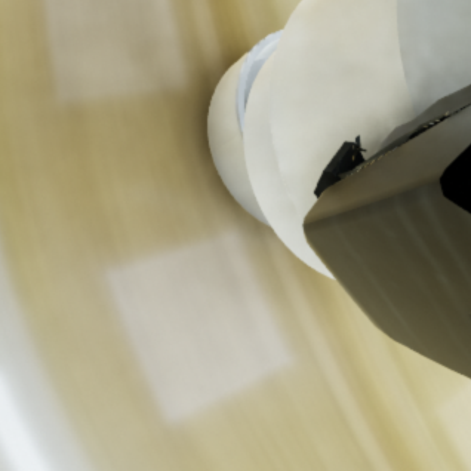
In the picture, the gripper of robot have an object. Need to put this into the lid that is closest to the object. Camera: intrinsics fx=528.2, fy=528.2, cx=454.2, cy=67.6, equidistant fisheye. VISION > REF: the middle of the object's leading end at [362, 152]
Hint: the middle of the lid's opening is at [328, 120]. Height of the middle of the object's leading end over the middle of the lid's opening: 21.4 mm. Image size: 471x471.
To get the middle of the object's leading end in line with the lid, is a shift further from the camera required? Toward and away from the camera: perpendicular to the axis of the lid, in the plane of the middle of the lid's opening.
Yes
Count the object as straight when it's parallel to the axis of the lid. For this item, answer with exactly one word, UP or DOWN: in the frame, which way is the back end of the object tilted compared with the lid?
DOWN
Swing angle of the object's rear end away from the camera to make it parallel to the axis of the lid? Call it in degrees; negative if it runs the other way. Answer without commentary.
3.5
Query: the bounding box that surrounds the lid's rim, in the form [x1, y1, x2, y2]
[243, 35, 398, 215]
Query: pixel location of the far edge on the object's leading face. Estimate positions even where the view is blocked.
[434, 109]
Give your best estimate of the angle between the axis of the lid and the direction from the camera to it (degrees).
43.4°
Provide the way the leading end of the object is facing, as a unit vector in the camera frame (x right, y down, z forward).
[-0.74, 0.34, 0.58]
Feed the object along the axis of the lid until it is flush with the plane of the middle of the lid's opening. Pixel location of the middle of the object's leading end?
[264, 198]
